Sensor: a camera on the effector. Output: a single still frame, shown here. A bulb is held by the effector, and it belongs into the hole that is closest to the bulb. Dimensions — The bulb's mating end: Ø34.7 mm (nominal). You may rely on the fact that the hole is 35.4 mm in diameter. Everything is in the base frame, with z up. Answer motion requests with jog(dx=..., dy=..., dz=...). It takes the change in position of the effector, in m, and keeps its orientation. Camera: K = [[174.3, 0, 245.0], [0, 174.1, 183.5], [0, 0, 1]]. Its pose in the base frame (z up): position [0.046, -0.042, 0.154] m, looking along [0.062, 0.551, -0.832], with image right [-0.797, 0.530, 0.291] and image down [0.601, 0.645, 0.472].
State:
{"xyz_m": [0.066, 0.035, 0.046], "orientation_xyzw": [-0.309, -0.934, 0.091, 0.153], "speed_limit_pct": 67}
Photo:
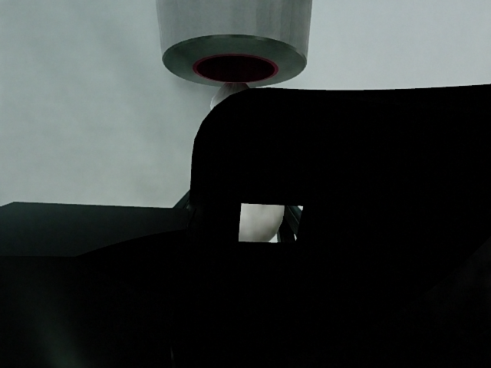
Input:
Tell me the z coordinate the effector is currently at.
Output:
0.046 m
